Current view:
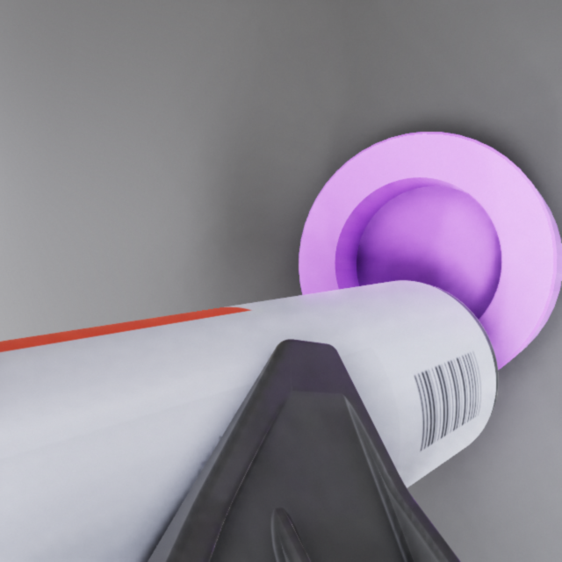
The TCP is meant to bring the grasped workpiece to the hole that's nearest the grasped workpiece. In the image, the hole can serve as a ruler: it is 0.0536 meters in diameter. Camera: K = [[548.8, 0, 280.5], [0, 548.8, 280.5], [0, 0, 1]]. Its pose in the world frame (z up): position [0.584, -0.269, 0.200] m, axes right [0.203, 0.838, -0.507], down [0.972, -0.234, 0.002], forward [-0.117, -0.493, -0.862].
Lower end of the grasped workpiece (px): (413, 366)
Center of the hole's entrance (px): (411, 262)
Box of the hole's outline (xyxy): [334, 177, 501, 346]
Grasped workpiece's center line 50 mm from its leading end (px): (304, 408)
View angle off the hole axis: 17 degrees
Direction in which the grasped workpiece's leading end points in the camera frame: [0.68, -0.08, 0.73]
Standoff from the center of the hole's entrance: 10.5 mm
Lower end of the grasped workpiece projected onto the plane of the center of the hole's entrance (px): (423, 362)
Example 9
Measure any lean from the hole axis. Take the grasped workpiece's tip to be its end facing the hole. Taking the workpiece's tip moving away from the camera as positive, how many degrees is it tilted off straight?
-13°
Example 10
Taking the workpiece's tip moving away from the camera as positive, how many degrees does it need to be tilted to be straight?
13°
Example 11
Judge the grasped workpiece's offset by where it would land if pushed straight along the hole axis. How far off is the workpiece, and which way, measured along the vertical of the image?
31.6 mm toward the bottom
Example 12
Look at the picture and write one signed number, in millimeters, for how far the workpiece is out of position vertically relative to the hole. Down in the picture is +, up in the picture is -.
+31.6 mm
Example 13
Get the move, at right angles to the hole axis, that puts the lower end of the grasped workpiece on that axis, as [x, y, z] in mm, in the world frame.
[-31.5, 3.7, 0.0]
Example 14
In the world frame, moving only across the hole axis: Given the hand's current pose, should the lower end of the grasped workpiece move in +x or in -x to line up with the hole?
-x
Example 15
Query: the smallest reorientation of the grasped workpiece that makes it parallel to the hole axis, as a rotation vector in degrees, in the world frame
[-13, -1, 0]
